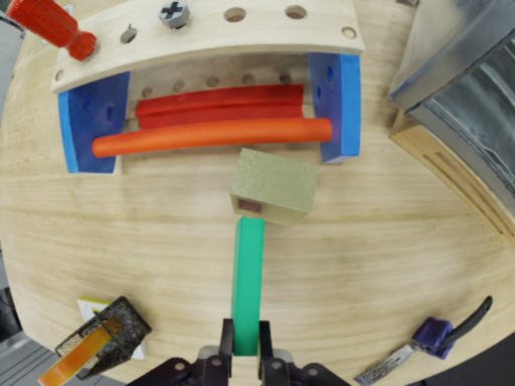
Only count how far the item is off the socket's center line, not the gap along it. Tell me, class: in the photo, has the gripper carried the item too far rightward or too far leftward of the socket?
It has carried it too far rightward.

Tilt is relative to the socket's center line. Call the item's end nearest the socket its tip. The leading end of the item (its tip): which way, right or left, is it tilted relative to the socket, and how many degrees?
Left, 10°

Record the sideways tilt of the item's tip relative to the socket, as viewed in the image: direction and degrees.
Left, 10°

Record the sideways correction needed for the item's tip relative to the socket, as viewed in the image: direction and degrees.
Right, 10°
